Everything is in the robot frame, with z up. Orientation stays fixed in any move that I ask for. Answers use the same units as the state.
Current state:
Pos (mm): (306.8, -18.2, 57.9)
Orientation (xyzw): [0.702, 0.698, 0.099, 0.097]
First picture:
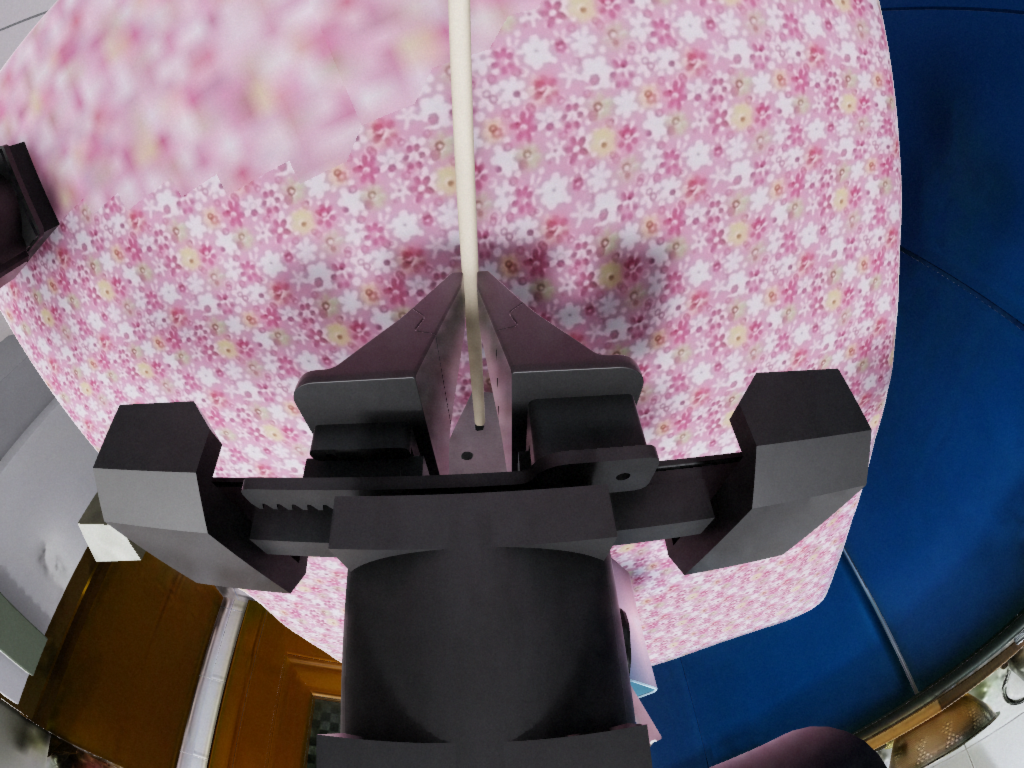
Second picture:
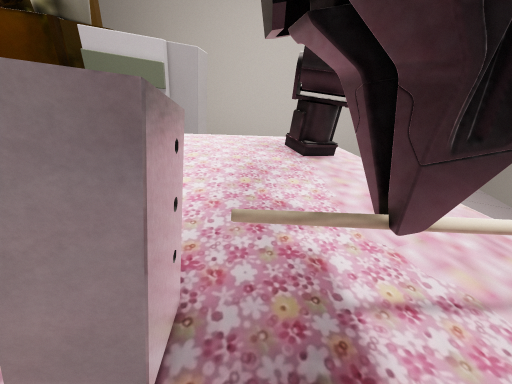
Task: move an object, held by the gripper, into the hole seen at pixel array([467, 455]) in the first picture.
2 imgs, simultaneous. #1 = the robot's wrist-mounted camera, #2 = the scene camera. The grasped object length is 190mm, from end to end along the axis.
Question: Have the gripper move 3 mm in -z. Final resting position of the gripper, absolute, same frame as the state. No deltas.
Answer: (306.8, -18.2, 54.9)
